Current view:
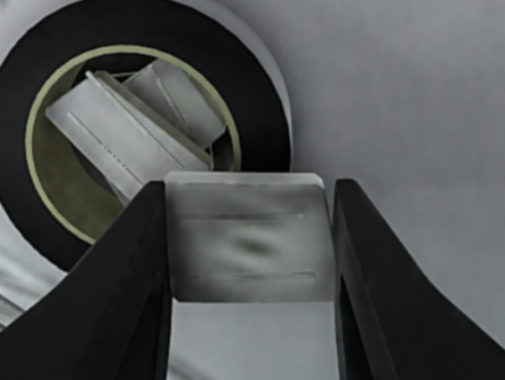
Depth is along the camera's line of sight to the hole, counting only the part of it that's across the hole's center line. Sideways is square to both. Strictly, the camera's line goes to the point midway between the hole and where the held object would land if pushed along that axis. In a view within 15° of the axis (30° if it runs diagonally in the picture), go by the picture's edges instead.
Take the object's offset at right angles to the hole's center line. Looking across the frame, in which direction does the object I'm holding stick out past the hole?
To the right.
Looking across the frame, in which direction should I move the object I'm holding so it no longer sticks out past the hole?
To the left.
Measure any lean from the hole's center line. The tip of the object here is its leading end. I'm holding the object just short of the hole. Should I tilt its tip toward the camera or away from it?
Toward the camera.
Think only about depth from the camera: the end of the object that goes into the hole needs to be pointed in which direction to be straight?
Toward the camera
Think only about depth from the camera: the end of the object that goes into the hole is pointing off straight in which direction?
Away from the camera
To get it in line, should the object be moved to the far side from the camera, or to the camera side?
To the camera side, 2.0 mm.
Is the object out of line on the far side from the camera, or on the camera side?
On the far side from the camera, 2.0 mm.
